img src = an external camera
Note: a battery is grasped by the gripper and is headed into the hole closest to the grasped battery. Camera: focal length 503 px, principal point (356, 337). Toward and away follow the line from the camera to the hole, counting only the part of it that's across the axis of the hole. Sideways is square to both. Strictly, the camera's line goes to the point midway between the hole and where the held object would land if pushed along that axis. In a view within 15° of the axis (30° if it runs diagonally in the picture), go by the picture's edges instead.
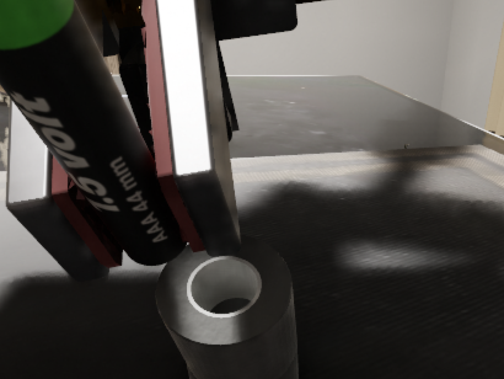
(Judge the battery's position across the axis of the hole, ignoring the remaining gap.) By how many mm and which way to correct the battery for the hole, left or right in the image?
7.9 mm right

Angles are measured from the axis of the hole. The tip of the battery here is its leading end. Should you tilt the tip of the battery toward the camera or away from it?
toward

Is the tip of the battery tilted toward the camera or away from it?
away

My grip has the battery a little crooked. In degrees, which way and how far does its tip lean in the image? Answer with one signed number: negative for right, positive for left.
-4°

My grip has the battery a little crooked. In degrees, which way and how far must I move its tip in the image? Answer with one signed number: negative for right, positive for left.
4°
